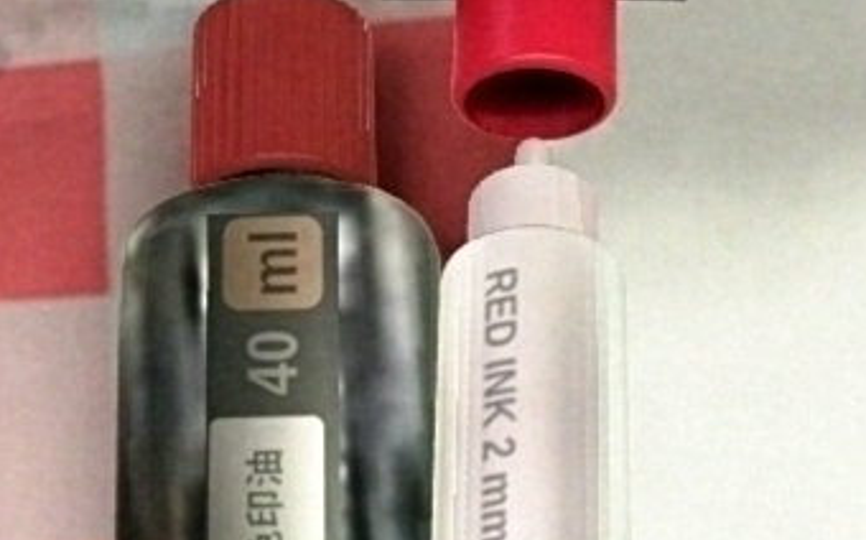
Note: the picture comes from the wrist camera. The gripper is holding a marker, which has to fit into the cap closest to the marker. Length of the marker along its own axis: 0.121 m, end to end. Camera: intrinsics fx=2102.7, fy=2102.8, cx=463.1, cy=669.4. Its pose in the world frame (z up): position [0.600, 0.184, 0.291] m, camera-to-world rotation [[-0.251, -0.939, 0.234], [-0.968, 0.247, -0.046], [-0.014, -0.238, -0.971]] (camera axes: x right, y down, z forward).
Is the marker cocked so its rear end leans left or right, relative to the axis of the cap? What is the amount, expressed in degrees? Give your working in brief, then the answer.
Leading end at (534, 143)
30 mm back along its center line: (531, 446)
If it were straight, that would be at (527, 488)
The difference has a component of 3.3 px right
At about 12.91 px/mm, that's 3.3 / 12.91 = 0.3 mm
Its rear end leans asin(0.3 / 30) = 1° that way, so its leading end points left
=> 1° right
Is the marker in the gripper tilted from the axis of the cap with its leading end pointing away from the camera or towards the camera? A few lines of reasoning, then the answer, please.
If it were straight, the marker would be seen about 62° from end-on
It's seen about 48° from end-on
Its rear end leans 62 - 48 = 14° towards the camera, so its leading end points away from the camera
=> away
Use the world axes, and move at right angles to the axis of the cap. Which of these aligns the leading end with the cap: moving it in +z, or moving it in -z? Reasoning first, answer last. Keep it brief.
Move right ≈ 0.0 mm, along [-0.27, -0.96, 0.01]
Move away from the camera ≈ 2.1 mm, along [0.00, -0.01, -1.00]
z: 0.0 × 0.01 + 2.1 × -1.0 = -2.1 mm
=> -z
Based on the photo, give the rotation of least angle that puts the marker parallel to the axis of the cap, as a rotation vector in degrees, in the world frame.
[-4, -14, 0]
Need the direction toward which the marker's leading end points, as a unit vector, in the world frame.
[0.93, -0.26, -0.24]
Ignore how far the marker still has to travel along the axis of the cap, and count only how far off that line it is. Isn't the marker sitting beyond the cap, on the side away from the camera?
No
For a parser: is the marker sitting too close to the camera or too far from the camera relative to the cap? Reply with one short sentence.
It is too close to the camera.
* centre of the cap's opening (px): (534, 104)
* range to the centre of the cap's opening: 18.3 cm
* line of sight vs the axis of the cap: 61°
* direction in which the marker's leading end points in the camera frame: [0.02, -0.88, 0.47]
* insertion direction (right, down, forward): [0.02, -0.97, 0.24]
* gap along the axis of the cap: 4.6 mm
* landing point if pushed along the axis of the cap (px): (535, 92)
